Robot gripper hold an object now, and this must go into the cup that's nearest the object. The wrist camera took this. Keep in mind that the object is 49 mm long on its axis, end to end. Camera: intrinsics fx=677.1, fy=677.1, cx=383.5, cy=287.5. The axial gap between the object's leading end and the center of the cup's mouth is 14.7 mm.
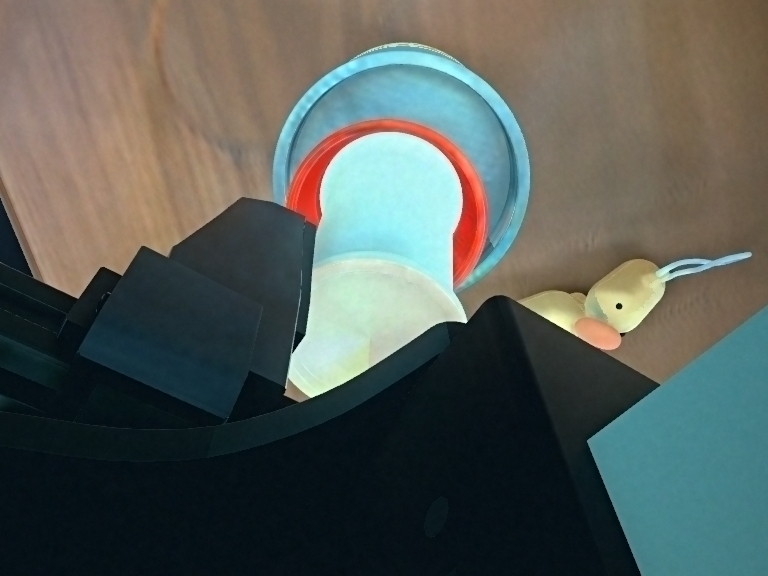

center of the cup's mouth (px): (386, 224)
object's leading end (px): (391, 198)
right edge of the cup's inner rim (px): (479, 225)
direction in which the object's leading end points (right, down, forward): [0.07, -0.55, 0.83]
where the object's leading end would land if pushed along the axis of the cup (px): (392, 182)
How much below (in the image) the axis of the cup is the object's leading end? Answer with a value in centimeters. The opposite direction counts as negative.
-1.0
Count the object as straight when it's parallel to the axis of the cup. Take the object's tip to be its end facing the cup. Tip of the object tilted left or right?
Right
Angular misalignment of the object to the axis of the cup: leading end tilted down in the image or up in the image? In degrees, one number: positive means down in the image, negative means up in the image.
-11
